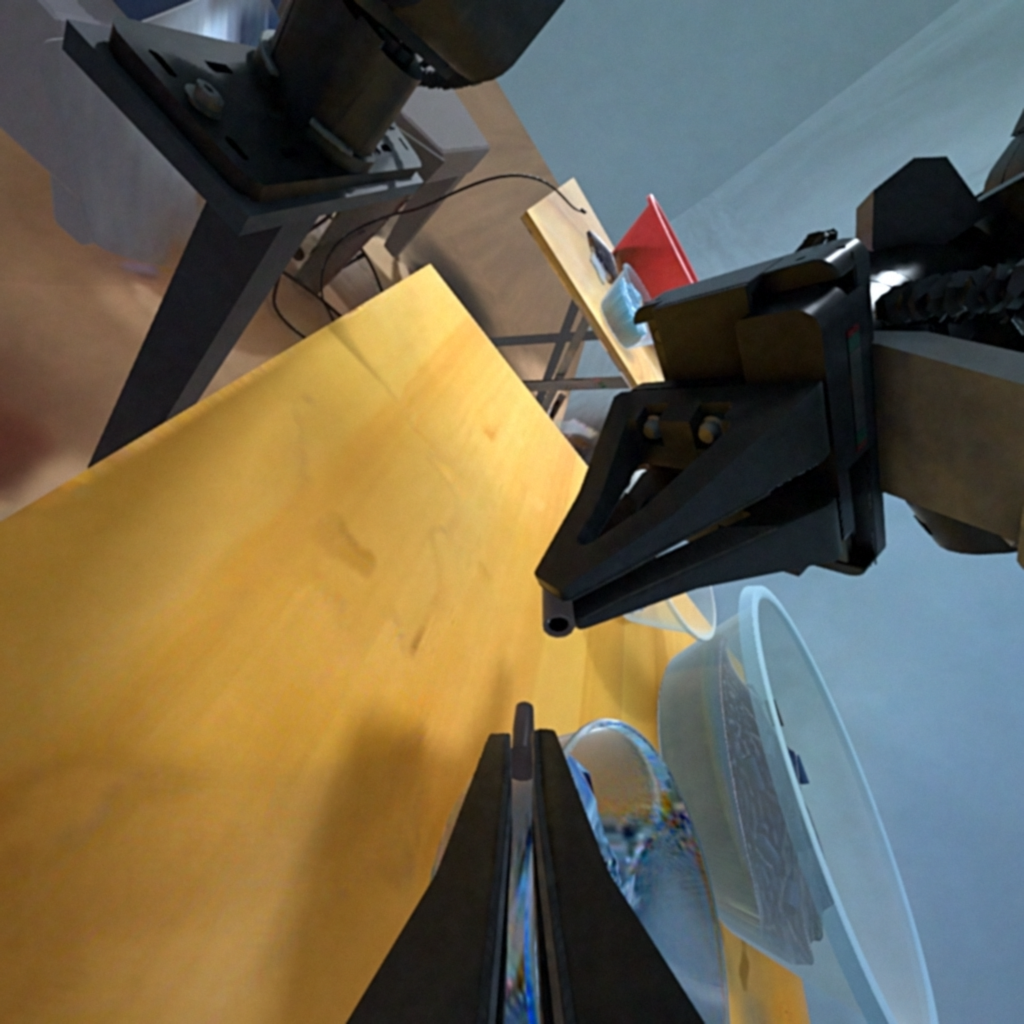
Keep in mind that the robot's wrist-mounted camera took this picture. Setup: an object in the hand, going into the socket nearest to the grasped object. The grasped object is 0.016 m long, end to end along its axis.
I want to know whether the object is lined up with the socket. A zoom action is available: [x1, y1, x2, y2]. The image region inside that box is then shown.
[440, 600, 670, 830]
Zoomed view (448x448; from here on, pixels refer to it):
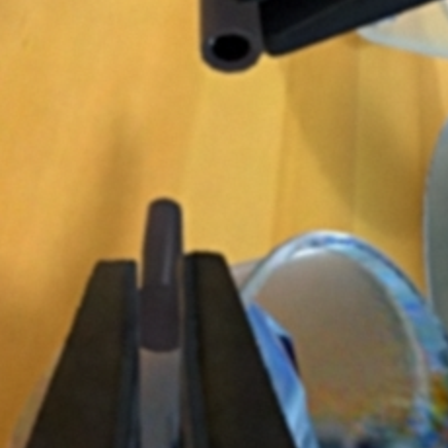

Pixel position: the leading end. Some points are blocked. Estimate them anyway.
(164, 210)

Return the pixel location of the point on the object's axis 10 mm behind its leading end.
(161, 282)

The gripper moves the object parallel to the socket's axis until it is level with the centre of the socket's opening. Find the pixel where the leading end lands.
(169, 110)

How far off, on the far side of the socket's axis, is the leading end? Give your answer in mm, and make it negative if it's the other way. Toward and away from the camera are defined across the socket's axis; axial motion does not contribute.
12

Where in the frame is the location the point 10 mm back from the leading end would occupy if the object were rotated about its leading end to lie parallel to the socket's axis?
(161, 287)

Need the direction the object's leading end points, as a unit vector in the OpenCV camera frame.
[0.07, -0.41, 0.91]

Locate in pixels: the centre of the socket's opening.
(231, 51)

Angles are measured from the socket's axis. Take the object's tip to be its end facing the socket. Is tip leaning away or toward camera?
away

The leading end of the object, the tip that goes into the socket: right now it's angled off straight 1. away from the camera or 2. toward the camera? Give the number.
1

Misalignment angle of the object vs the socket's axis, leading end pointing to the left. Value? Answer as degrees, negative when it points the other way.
0

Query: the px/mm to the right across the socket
7.5
